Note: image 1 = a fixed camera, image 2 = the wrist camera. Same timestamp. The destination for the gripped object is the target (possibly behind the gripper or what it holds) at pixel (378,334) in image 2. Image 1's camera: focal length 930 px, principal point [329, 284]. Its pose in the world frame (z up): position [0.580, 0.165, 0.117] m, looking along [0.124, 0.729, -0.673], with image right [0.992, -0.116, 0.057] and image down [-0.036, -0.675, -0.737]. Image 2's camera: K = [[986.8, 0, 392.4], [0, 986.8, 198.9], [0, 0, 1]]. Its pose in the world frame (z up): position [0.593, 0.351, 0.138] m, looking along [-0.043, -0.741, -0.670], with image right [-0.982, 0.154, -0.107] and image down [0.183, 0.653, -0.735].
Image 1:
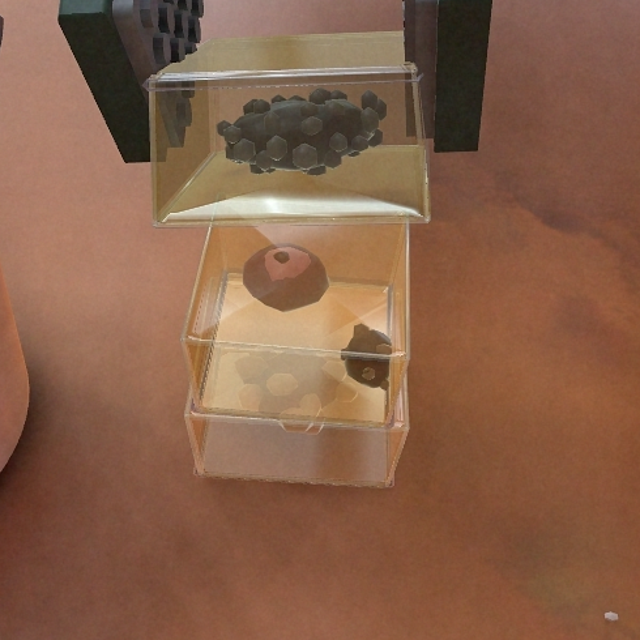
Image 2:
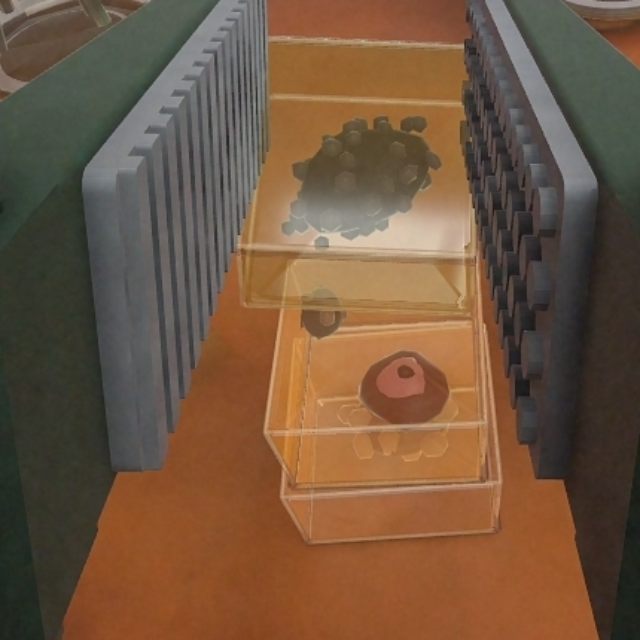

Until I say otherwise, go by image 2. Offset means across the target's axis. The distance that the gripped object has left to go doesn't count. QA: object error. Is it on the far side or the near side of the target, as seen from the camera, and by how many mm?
Far side, 6.7 mm

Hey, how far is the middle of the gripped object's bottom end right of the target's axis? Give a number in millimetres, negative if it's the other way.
+1.2

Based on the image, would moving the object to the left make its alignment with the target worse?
No

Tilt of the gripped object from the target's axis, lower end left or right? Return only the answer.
Left

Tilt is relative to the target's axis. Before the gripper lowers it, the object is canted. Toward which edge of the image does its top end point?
Right

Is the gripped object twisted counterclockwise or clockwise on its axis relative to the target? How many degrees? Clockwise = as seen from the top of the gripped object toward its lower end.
Clockwise, 2°

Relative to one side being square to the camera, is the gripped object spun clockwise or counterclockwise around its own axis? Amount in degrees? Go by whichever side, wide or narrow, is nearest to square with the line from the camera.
Clockwise, 4°

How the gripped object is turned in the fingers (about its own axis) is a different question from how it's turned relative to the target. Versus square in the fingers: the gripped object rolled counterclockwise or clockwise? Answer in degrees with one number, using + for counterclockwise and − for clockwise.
-1

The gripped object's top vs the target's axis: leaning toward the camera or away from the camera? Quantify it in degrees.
Toward, 21°

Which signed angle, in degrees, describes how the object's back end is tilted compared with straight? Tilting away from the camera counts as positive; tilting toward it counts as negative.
-21°

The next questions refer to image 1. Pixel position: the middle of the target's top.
[304, 268]

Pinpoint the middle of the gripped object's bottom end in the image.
[306, 185]

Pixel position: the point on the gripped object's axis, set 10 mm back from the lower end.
[301, 101]

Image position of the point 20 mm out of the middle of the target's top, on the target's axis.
[311, 147]

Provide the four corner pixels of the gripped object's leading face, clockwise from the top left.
[212, 156], [429, 150], [431, 224], [150, 229]

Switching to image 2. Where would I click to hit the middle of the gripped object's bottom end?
[363, 200]

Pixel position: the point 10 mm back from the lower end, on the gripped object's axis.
[362, 163]

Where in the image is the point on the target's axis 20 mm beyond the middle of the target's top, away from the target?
[359, 232]

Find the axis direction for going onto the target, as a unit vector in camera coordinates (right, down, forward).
[0.11, 0.73, 0.67]

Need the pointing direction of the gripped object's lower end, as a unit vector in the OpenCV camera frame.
[-0.02, 0.46, 0.89]

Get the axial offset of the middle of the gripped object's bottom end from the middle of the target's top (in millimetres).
19.2 mm

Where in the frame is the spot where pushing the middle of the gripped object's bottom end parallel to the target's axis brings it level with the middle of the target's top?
[380, 297]

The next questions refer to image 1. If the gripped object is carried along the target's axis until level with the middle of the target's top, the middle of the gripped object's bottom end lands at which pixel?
[300, 301]

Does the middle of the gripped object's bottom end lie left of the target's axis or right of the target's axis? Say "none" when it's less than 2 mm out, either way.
none

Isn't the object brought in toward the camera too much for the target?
Yes

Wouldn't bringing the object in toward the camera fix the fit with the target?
No
